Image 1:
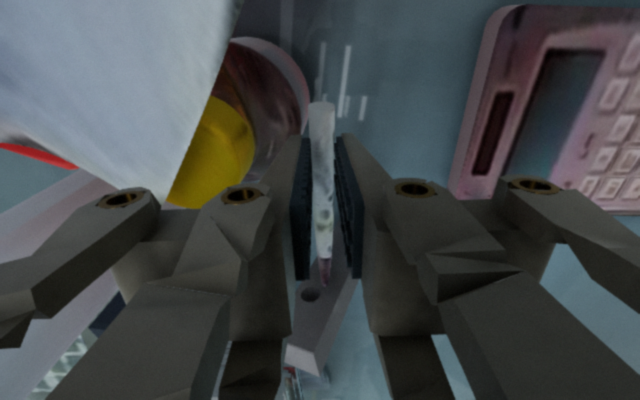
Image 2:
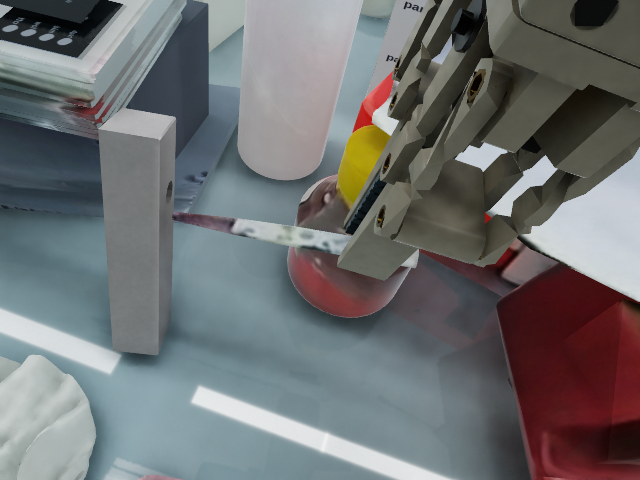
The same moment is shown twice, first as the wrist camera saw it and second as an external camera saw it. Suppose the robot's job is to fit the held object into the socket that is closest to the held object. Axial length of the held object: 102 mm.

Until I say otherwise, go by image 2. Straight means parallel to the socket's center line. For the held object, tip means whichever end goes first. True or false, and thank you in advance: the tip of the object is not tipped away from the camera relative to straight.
False

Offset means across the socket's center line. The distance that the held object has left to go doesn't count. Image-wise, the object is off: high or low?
Low

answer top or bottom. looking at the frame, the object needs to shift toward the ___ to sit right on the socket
top

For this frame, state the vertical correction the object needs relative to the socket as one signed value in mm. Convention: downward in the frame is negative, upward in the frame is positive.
+9 mm

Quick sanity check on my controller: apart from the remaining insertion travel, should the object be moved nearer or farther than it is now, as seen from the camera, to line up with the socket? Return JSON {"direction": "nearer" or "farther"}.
{"direction": "farther"}
